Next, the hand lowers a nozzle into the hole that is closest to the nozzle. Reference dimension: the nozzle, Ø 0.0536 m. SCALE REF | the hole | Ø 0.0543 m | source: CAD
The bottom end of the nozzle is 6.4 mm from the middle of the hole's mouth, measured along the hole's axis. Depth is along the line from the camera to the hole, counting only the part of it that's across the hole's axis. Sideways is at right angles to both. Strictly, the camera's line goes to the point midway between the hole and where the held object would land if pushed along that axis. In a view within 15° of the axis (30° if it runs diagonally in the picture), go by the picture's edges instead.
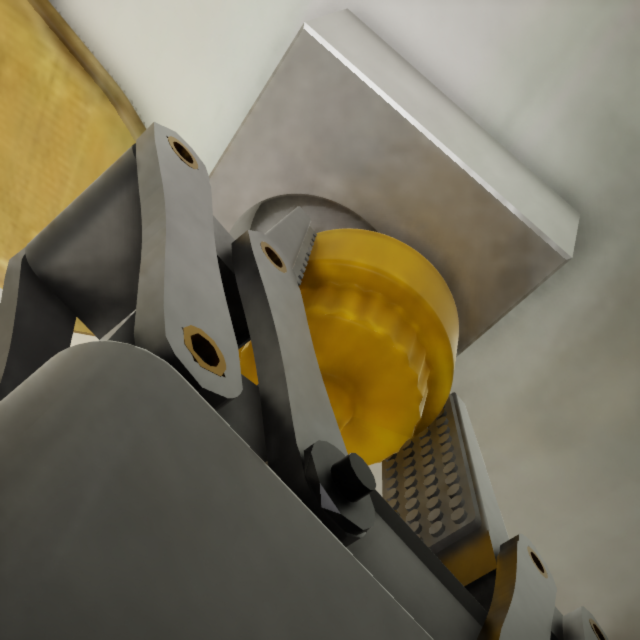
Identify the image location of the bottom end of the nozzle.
[355, 323]
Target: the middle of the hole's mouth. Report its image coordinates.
[309, 289]
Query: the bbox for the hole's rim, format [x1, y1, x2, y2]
[221, 193, 405, 373]
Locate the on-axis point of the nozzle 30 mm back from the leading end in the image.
[330, 386]
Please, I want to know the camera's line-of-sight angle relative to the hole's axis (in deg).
35°
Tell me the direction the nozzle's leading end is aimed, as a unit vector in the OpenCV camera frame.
[0.23, -0.47, 0.85]
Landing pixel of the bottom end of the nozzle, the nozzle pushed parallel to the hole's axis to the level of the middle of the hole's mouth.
[362, 312]
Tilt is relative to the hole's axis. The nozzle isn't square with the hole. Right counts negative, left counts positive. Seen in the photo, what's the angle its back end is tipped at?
-6°
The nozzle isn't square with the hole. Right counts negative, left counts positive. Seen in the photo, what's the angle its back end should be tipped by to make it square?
6°
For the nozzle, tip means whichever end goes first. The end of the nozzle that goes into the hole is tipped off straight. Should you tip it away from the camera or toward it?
toward
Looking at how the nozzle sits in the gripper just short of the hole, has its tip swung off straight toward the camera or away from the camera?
Its tip has swung 5° away from the camera.
